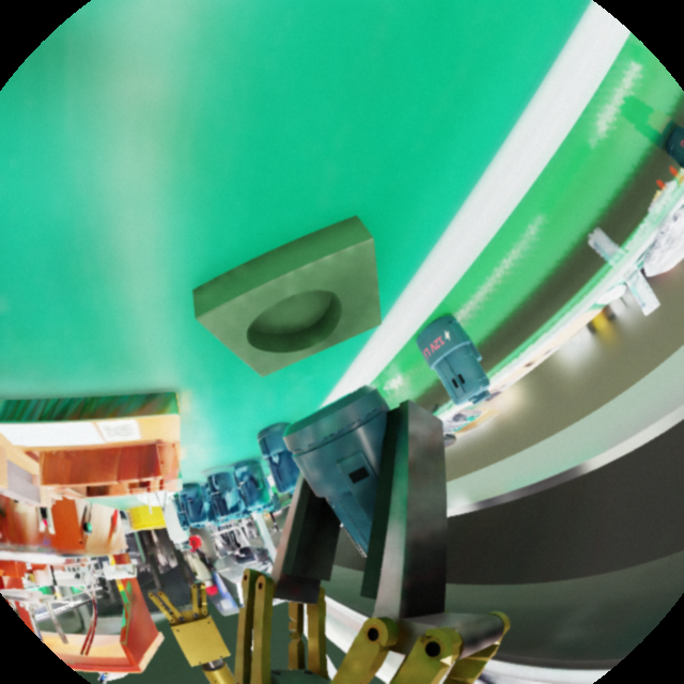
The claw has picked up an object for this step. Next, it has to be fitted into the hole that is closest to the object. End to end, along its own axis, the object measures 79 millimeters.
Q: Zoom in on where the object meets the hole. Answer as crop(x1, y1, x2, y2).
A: crop(130, 200, 490, 560)
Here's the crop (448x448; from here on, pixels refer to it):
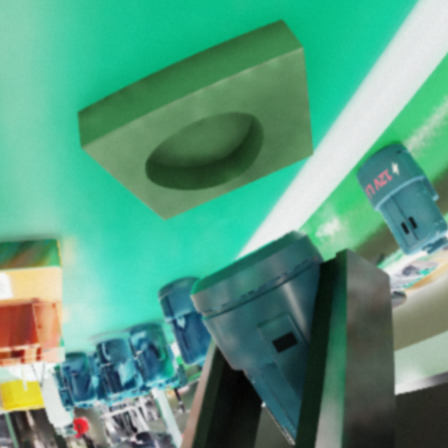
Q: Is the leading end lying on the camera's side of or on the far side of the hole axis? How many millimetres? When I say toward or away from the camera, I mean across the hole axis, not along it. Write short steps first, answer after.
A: Leading end at (245, 255), hole at (208, 156)
Gap along the axis ≈ 40.6 mm
Pushed straight in, it lands at (208, 161)
Its miss has a component of 4.0 px away from the camera
Scale that way ≈ 1.42 px/mm
Offset = 4.0 / 1.42 = 2.8 mm
So: 2.8 mm to the far side
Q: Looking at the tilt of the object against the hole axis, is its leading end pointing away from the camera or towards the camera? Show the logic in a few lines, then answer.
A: If it were straight, the object would be seen about 73° from end-on
It's seen about 91° from end-on
Its back end leans 91 - 73 = 18° away from the camera, so its leading end points towards the camera
So: Towards
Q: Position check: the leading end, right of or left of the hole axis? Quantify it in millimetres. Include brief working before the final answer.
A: Leading end at (245, 255), hole at (208, 156)
Gap along the axis ≈ 40.6 mm
Pushed straight in, it lands at (208, 161)
Its miss has a component of 1.6 px left
Scale that way ≈ 2.6 px/mm
Offset = 1.6 / 2.6 = 0.6 mm
So: 0.6 mm left
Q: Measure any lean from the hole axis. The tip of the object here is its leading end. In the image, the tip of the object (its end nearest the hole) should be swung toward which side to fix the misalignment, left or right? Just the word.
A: right
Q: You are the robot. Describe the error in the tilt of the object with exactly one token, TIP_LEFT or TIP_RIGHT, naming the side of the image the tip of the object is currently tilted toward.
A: TIP_LEFT
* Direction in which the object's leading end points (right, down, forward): [-0.48, -0.87, 0.15]
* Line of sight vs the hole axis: 57°
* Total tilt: 19°
